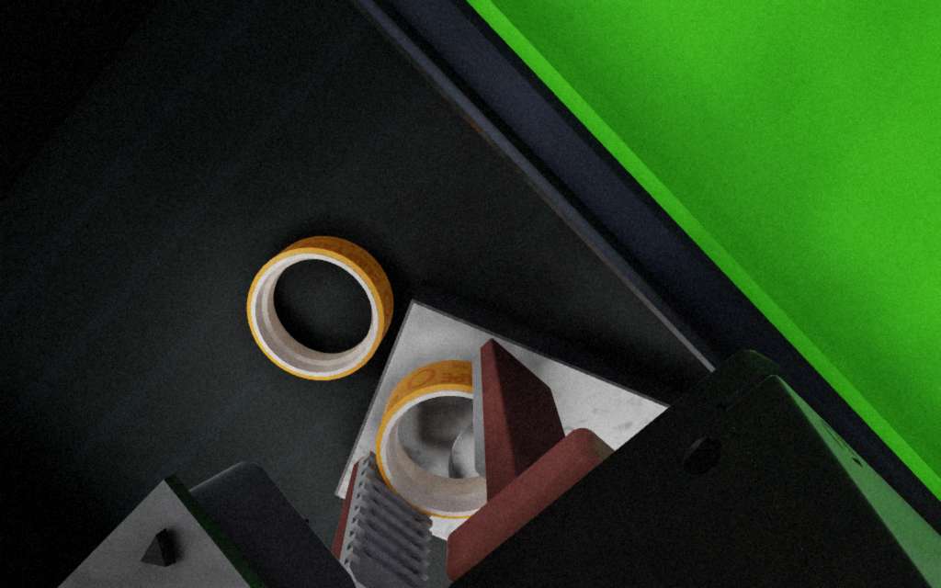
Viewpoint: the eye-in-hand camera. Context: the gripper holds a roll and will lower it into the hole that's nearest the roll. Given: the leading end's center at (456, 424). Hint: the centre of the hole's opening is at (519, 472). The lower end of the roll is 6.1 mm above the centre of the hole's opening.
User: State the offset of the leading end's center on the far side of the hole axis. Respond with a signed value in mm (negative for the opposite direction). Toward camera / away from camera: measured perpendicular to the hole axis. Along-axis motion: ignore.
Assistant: -13.0

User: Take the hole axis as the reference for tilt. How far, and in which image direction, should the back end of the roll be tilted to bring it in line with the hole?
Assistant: 3° to the left

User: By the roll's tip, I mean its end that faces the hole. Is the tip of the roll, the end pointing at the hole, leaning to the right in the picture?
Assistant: No

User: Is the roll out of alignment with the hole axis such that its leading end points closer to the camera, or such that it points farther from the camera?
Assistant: Closer

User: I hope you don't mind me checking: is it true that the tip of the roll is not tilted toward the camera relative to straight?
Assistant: No

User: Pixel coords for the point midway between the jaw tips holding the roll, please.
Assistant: (450, 430)

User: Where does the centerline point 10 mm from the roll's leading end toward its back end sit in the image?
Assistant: (453, 447)

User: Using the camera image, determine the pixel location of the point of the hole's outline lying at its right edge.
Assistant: (591, 485)

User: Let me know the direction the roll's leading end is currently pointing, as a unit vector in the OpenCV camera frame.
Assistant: [0.05, -0.35, 0.94]

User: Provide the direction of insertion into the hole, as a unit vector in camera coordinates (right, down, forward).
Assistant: [0.10, -0.30, 0.95]

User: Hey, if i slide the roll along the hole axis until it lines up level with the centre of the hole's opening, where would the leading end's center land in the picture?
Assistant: (459, 413)

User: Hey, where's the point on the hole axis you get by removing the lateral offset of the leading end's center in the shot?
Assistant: (518, 485)
